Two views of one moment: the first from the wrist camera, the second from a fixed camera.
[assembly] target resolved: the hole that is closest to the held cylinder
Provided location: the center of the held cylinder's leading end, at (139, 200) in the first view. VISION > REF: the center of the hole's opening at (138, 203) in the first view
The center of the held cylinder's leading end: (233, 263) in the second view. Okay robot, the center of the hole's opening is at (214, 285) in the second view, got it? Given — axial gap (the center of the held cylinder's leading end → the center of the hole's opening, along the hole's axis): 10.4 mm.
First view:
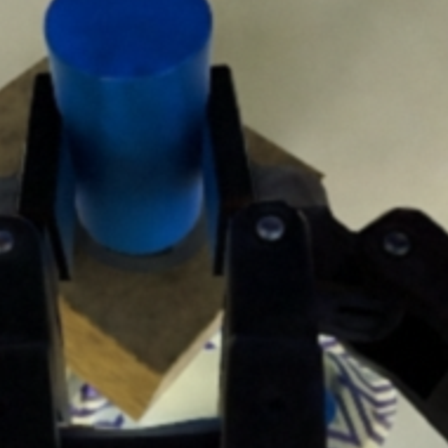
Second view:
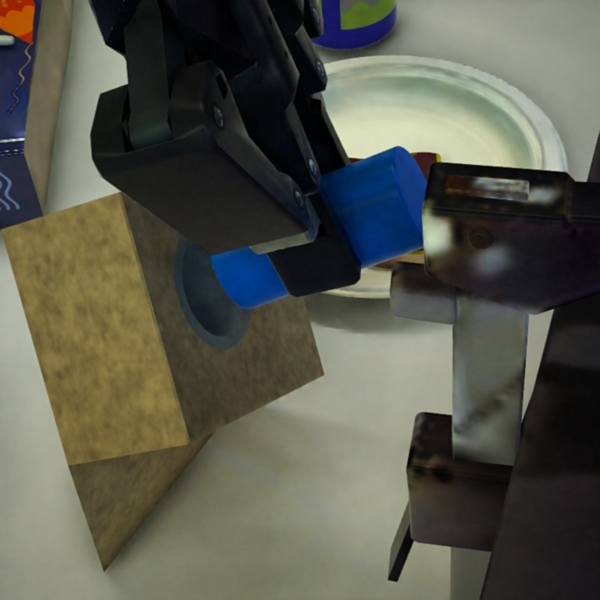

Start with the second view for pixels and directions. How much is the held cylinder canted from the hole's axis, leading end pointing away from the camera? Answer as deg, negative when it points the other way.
-7
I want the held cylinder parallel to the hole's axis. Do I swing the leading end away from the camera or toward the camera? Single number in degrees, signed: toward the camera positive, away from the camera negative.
-7
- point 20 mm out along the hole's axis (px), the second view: (269, 271)
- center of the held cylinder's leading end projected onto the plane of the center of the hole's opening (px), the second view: (204, 270)
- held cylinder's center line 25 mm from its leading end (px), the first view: (134, 138)
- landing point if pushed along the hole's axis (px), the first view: (133, 221)
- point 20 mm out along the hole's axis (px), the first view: (149, 159)
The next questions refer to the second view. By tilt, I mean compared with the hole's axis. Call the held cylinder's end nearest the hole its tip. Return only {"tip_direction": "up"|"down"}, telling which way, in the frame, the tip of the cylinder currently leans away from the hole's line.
{"tip_direction": "down"}
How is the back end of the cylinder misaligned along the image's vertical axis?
Tilted up
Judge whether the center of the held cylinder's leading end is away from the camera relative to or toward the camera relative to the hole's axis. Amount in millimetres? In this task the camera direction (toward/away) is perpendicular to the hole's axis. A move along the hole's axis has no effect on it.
3 mm toward
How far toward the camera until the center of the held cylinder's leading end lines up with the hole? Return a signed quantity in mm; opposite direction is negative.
-3
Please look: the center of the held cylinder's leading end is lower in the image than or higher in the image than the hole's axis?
higher
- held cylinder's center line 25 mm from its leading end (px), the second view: (306, 235)
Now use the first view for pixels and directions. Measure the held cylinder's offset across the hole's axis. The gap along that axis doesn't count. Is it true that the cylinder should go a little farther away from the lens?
Yes
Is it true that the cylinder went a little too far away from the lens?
No
